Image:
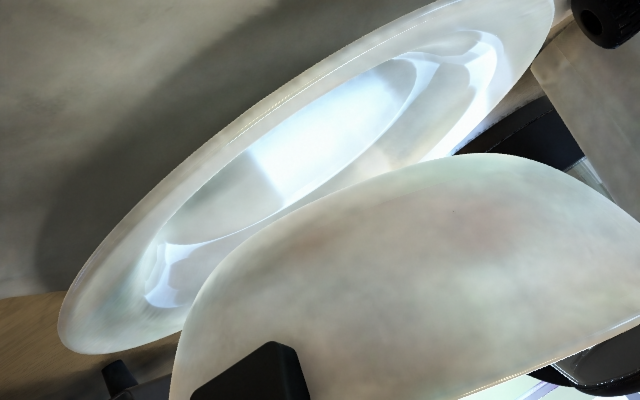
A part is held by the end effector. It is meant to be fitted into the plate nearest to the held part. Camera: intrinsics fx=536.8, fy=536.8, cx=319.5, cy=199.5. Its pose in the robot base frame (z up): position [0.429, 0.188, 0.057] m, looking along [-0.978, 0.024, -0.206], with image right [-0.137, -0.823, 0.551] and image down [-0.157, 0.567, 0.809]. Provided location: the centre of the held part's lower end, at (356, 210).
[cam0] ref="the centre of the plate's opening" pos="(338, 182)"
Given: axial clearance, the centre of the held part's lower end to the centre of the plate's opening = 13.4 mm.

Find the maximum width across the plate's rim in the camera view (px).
505 px
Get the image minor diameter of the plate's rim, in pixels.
119 px
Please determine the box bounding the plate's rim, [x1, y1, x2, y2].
[120, 6, 541, 309]
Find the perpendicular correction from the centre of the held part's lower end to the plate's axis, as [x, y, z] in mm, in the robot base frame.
[-16.8, -0.5, 0.0]
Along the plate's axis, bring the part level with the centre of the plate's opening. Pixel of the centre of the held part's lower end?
(330, 172)
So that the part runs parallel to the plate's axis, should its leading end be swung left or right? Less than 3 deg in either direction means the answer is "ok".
left
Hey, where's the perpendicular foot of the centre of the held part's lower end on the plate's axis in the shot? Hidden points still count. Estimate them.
(361, 216)
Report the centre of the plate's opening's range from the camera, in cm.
17.2 cm
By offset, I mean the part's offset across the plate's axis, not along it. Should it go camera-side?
No.
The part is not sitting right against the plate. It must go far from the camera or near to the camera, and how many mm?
Far from the camera, by 16.8 mm.
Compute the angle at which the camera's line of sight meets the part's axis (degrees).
79 deg
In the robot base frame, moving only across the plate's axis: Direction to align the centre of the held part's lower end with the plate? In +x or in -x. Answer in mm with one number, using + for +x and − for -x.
-16.8
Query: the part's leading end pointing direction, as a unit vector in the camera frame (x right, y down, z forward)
[-0.35, -0.91, 0.22]
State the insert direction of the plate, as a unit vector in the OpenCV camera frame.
[-0.55, -0.81, 0.21]
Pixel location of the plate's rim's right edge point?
(532, 46)
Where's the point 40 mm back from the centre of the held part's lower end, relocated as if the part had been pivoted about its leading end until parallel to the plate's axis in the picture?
(441, 331)
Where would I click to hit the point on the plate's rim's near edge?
(289, 111)
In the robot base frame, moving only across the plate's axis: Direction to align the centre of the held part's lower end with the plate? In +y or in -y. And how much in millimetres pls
-y, 0.5 mm
